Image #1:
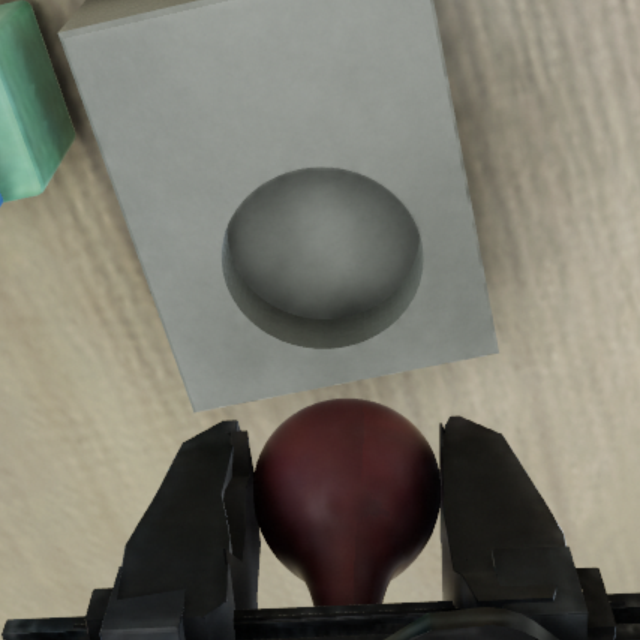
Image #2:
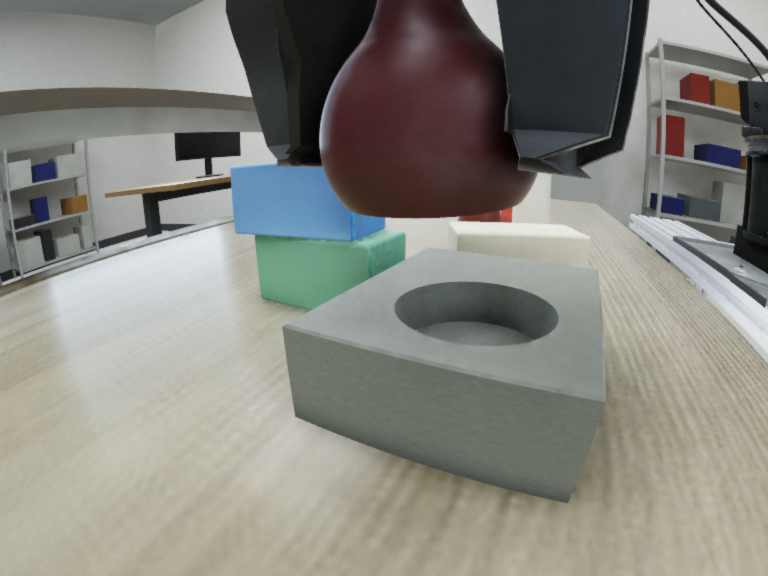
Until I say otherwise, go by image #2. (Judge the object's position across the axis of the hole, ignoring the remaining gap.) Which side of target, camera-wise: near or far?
Near.
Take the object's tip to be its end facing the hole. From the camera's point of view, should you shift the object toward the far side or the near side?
The far side
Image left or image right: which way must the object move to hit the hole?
Image right
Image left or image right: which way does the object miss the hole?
Image left
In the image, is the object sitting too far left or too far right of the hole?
Left
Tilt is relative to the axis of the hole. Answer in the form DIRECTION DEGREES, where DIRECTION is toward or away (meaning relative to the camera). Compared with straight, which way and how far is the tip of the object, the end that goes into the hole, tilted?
away 6
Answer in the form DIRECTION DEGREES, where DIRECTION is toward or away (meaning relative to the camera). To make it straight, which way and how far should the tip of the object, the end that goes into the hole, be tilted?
toward 6
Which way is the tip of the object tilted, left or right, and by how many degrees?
Right, 3 degrees
